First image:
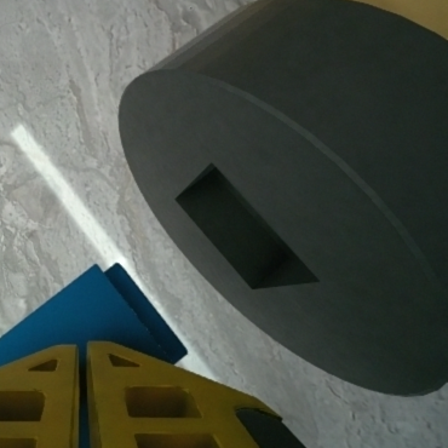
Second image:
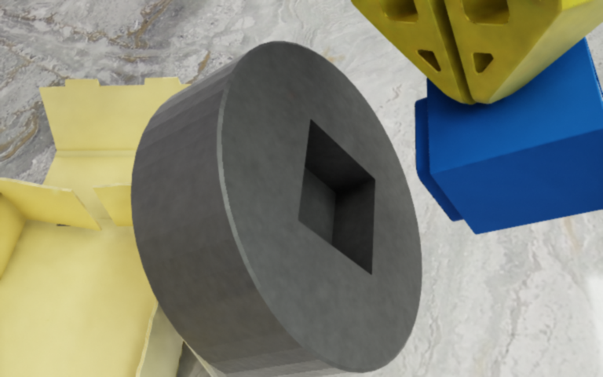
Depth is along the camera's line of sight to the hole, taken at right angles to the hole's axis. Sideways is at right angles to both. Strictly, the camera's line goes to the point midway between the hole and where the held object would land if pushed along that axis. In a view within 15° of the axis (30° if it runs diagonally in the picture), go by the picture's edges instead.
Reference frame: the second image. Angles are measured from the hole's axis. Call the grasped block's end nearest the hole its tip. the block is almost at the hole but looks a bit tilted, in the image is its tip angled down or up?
its tip is angled up.
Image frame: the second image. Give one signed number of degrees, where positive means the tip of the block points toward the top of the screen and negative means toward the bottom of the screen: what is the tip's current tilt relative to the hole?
3.8
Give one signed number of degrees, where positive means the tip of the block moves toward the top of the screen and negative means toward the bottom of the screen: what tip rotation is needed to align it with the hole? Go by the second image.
-3.8
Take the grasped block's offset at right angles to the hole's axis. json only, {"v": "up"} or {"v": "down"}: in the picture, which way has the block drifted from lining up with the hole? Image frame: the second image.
{"v": "up"}
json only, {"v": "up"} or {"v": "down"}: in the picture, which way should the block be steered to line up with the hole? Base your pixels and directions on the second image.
{"v": "down"}
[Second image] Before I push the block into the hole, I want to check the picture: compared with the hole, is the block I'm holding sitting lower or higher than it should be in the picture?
higher
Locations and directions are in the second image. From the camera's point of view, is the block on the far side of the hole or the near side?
The near side
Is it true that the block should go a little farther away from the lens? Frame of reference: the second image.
Yes
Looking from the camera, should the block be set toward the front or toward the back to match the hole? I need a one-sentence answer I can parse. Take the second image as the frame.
It should be set toward the back.
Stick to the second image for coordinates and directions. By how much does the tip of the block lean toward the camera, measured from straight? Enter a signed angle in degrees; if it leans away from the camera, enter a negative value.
4.1°
